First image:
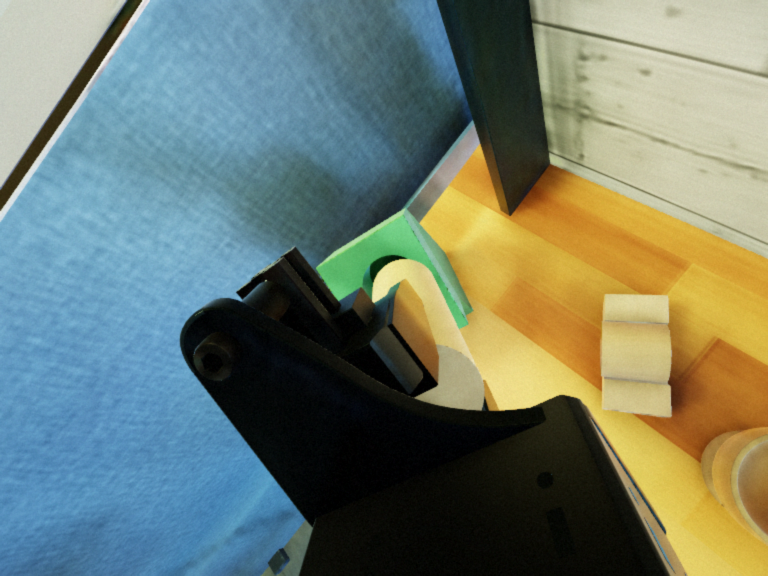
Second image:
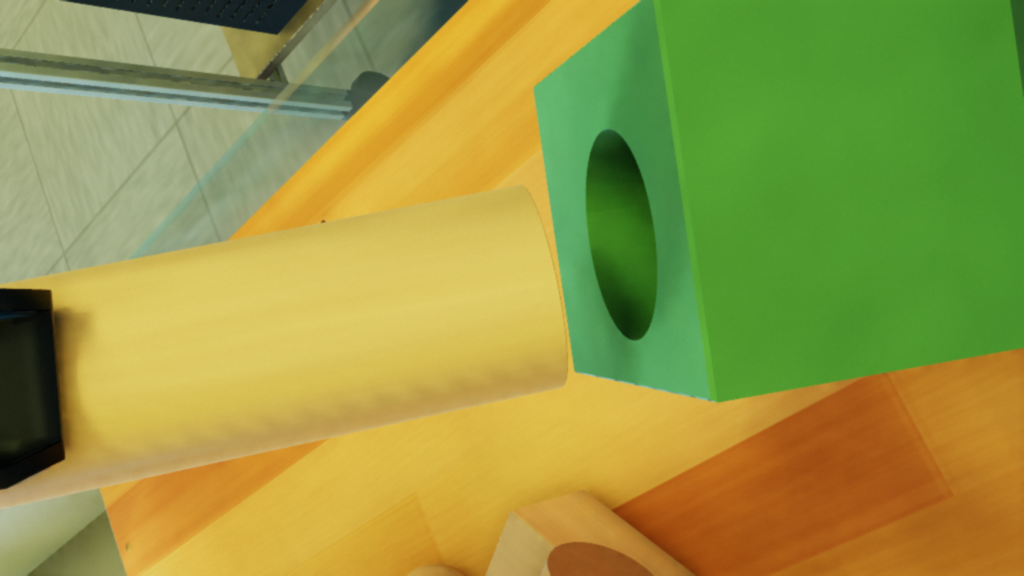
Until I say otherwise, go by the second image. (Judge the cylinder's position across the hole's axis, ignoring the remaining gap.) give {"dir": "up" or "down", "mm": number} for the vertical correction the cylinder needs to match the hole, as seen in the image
{"dir": "up", "mm": 6}
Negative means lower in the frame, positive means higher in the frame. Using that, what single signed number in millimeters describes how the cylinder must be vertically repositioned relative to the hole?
+6 mm
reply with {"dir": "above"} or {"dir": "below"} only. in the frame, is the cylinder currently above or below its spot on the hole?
{"dir": "below"}
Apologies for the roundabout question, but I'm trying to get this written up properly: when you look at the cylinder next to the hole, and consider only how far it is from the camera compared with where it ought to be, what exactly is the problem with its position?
It's too far from the camera
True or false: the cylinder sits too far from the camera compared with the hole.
True
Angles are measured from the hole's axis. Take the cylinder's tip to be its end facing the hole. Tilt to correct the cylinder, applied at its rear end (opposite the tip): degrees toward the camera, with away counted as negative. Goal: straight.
4°
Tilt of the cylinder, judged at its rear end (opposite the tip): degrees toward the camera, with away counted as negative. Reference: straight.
-4°
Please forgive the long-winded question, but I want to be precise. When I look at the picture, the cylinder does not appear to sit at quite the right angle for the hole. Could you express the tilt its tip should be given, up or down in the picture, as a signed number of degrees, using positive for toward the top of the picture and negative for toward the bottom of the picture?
-3°
